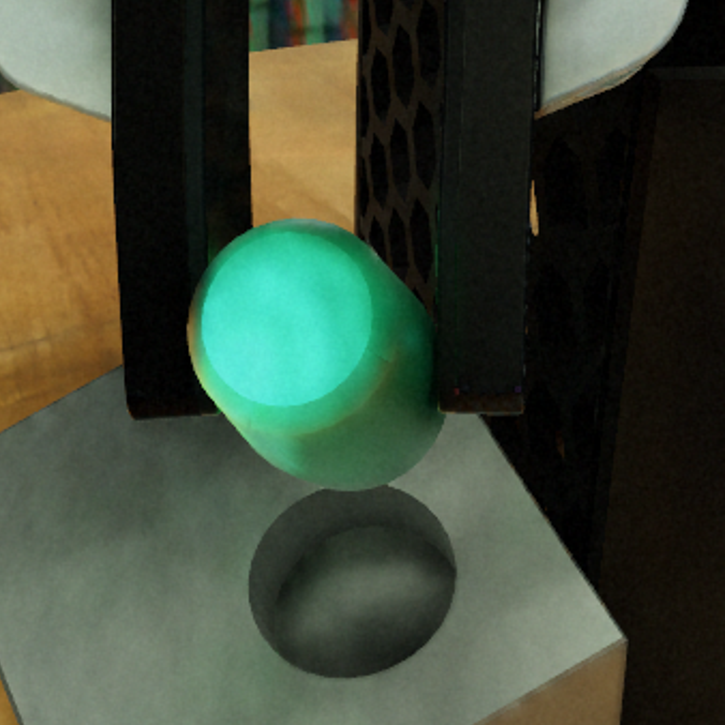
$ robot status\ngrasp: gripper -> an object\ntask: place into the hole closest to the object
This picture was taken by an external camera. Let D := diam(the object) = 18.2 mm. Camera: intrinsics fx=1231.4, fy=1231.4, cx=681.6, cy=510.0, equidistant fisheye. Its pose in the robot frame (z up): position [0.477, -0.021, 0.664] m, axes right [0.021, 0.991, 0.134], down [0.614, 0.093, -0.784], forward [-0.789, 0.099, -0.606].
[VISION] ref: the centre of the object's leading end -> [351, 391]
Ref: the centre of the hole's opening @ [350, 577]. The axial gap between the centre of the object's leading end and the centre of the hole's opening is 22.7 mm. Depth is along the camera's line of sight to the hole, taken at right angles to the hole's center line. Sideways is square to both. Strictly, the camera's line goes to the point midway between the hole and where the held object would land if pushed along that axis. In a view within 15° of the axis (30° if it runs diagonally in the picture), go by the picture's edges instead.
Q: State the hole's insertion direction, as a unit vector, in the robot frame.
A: [-0.46, 0.06, -0.89]
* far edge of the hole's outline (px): [317, 488]
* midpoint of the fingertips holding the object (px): [339, 395]
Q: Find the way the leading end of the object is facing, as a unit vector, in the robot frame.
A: [-0.78, 0.00, -0.63]
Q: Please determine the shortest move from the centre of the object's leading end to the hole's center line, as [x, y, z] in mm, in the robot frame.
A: [7.9, -2.6, -4.3]
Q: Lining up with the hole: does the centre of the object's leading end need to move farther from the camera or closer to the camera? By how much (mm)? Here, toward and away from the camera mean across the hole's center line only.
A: 6.7 mm closer
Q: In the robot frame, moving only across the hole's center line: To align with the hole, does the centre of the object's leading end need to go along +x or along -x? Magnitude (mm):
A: 7.9 mm +x
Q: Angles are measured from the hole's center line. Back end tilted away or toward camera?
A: toward
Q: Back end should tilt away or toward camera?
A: away
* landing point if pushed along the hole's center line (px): [386, 499]
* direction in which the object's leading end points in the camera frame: [-0.10, 0.02, 0.99]
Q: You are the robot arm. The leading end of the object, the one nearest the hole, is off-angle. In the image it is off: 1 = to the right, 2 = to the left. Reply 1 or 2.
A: 1
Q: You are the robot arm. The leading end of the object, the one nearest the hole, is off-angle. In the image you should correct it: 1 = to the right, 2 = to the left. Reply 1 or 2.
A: 2
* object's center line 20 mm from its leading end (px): [307, 359]
